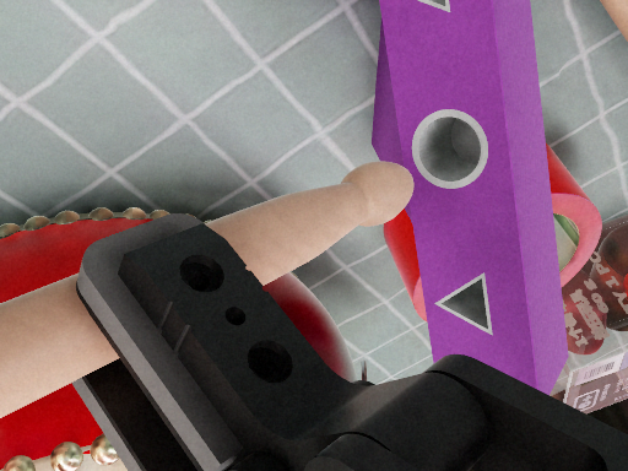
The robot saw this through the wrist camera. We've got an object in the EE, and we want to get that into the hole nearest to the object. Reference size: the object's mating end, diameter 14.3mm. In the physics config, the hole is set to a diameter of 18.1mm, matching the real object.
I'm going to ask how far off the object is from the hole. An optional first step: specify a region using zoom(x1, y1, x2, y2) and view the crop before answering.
zoom(160, 0, 520, 360)
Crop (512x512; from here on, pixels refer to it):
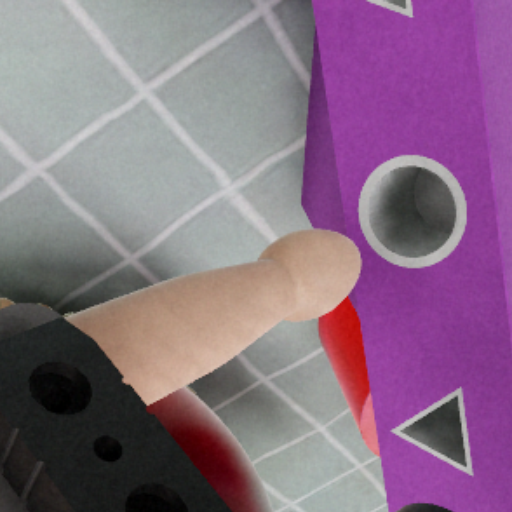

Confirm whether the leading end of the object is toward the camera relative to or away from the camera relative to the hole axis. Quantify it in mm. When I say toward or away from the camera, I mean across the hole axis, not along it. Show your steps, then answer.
Leading end at (346, 255), hole at (411, 212)
Gap along the axis ≈ 33.7 mm
Pushed straight in, it lands at (416, 223)
Its miss has a component of 0.1 px toward the camera
Scale that way ≈ 4.85 px/mm
Offset = 0.1 / 4.85 = 0.0 mm
=> 0.0 mm

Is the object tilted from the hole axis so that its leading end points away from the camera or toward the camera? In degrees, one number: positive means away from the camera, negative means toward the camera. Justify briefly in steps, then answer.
Leading end at (346, 255)
30 mm back along its center line: (225, 309)
If it were straight, that would be at (262, 296)
The difference has a component of 42.2 px away from the camera
At about 5.79 px/mm, that's 42.2 / 5.79 = 7.3 mm
Its back end leans asin(7.3 / 30) = 14° that way, so its leading end points toward the camera
=> -14

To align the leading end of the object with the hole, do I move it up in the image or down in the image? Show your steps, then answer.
Leading end at (346, 255), hole at (411, 212)
Gap along the axis ≈ 33.7 mm
Pushed straight in, it lands at (416, 223)
Its miss has a component of 11.8 px down in the image
Scale that way ≈ 5.09 px/mm
Offset = 11.8 / 5.09 = 2.3 mm
=> up

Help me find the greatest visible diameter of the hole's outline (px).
92 px

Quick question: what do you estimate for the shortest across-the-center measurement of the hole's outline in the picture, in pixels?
87 px

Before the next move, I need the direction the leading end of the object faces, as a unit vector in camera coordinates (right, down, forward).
[0.68, -0.32, 0.66]

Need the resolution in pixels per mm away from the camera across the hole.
4.9

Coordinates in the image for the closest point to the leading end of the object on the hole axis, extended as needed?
(341, 243)
